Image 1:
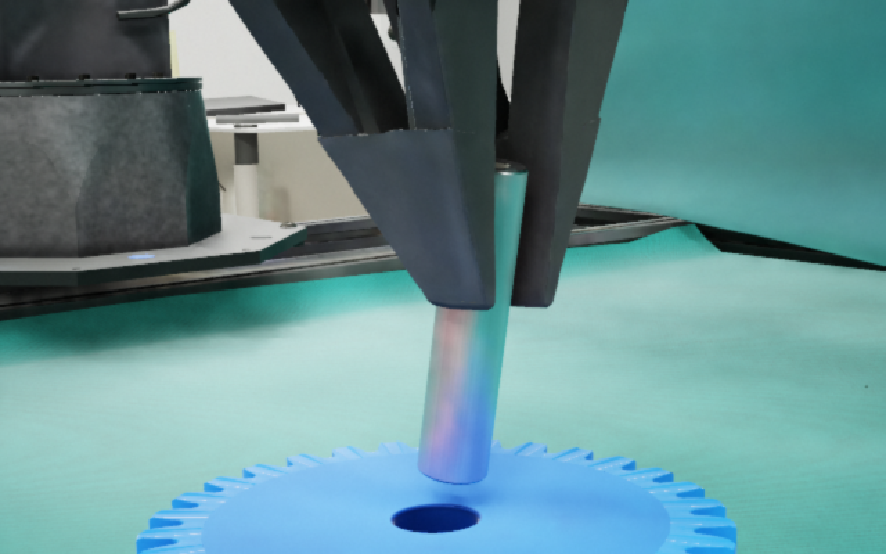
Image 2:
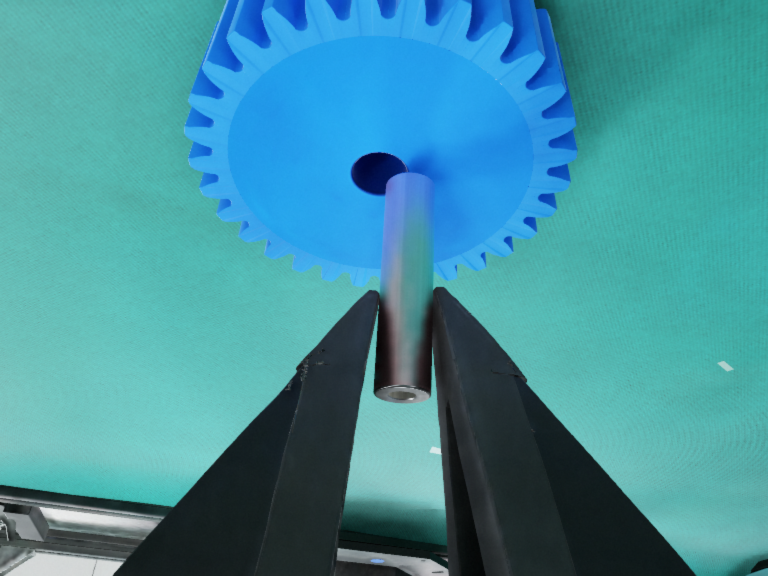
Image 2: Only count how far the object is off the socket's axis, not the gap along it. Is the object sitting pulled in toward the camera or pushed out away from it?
Pulled in toward the camera, 2 mm.
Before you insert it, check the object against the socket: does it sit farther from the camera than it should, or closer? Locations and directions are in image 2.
Closer
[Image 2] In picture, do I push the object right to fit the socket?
No
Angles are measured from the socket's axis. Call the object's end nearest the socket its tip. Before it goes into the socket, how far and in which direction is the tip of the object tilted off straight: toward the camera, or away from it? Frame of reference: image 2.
10° toward the camera
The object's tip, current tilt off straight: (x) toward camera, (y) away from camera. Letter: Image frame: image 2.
x
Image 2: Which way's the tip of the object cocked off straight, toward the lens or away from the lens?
Toward
